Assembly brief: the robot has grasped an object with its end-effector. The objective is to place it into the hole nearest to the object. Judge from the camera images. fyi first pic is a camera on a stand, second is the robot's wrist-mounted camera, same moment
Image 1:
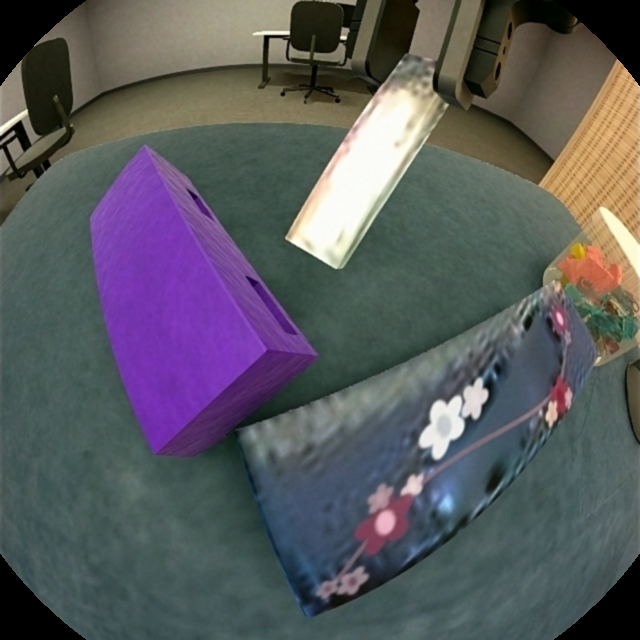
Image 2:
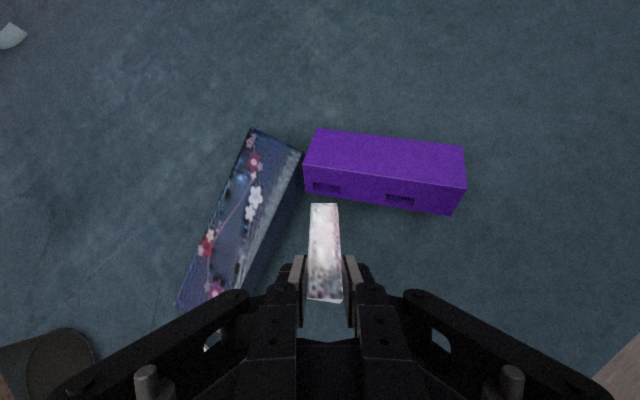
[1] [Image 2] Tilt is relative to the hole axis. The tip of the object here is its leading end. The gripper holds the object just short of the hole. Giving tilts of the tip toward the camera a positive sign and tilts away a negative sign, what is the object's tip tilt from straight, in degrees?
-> -15.0°

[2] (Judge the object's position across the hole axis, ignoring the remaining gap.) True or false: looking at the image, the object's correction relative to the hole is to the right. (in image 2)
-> False

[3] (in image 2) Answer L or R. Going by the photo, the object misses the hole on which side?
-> R

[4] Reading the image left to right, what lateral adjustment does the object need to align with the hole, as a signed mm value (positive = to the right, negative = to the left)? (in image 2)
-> -2.4 mm

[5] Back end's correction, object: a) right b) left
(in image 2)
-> b
